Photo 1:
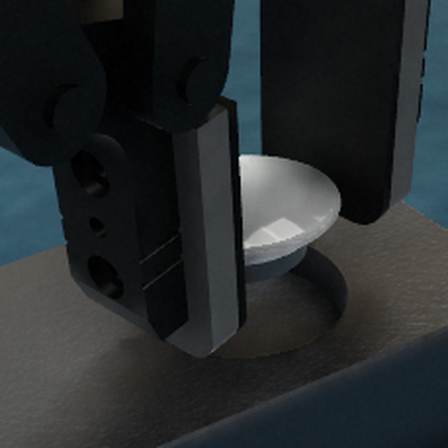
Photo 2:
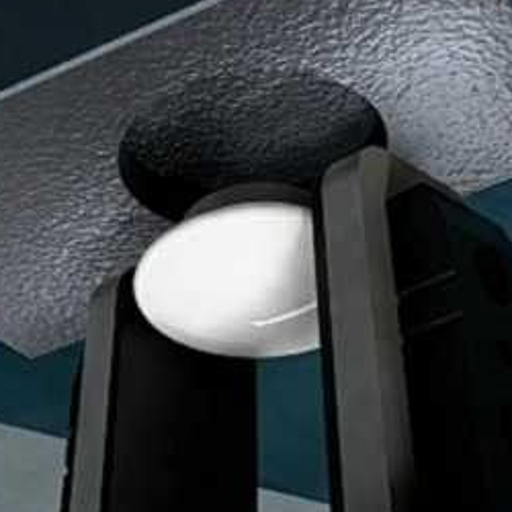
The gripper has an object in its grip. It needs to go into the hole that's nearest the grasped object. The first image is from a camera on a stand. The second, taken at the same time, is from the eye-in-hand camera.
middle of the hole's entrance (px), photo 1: (235, 289)
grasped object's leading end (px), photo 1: (238, 248)
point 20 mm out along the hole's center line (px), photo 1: (237, 174)
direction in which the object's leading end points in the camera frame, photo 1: [0.15, 0.82, 0.56]
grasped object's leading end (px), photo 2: (261, 233)
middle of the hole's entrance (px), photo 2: (254, 157)
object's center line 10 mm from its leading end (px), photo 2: (262, 308)
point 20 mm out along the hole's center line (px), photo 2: (267, 306)
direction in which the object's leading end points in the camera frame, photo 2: [-0.06, -0.66, 0.75]
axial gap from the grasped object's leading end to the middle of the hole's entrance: 9 mm
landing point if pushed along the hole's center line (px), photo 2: (255, 170)
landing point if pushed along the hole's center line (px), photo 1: (237, 299)
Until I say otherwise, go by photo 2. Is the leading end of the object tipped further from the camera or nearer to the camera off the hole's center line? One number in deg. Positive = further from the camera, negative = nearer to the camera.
3.5
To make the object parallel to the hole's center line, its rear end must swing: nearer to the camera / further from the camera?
further
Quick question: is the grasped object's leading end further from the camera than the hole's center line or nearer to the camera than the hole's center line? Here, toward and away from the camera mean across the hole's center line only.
further
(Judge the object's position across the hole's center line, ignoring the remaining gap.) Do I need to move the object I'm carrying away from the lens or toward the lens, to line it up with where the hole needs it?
I need to move it toward the lens.
